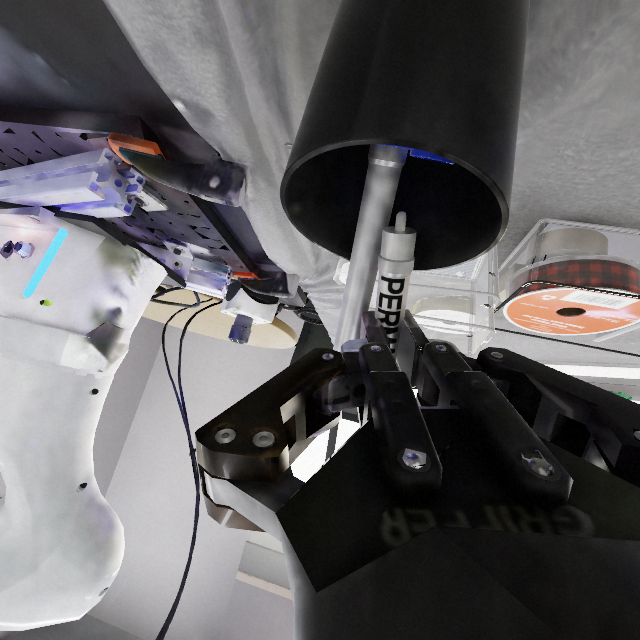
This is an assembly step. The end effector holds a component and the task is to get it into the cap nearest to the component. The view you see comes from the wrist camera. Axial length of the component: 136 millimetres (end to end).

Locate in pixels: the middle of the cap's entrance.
(431, 159)
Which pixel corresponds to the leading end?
(402, 211)
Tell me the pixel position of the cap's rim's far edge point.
(430, 160)
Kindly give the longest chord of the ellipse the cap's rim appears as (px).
39 px
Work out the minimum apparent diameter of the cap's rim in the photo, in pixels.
1 px
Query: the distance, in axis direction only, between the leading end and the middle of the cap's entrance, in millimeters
20 mm
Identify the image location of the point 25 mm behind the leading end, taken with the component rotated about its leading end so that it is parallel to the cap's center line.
(385, 269)
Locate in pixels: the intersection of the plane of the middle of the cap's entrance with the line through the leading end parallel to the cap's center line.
(417, 156)
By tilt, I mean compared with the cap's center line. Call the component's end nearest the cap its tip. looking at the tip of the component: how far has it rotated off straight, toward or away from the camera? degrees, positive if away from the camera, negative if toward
-5°
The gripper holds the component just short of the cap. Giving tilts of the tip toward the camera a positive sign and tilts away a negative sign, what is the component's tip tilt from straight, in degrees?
+5°
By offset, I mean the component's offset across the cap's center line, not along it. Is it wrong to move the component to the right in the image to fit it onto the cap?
No
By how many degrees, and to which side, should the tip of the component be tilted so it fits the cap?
9° to the right
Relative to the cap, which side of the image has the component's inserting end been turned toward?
Left
